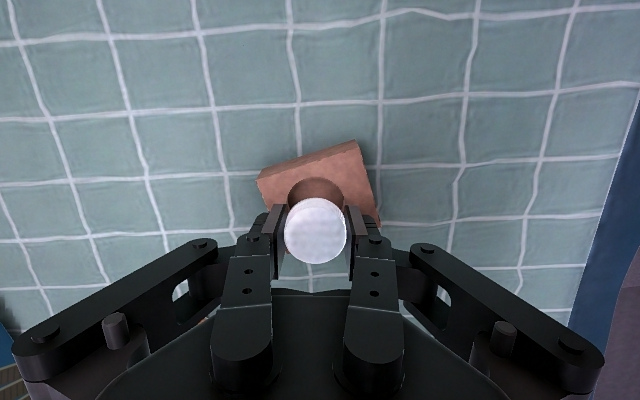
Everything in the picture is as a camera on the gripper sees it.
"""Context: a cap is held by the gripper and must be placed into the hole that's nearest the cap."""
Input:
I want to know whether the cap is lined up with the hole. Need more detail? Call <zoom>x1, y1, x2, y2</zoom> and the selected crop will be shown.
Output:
<zoom>270, 150, 390, 270</zoom>
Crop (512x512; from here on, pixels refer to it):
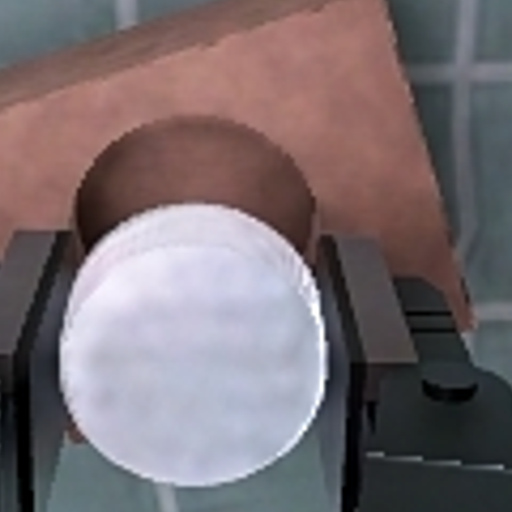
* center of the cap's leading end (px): [193, 321]
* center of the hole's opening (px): [194, 234]
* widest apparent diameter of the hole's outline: 249 px
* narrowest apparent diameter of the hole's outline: 229 px
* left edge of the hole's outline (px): [69, 231]
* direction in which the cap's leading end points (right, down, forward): [0.00, -0.34, 0.94]
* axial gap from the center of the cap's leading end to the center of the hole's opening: 16 mm
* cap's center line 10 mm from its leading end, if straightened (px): [193, 360]
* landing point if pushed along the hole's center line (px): [195, 266]

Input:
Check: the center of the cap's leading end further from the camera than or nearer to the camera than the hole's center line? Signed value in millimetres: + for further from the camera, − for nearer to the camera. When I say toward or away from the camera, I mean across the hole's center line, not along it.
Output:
5

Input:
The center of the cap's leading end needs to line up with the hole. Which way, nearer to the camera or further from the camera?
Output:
nearer

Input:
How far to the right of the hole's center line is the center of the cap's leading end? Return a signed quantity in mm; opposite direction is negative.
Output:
0
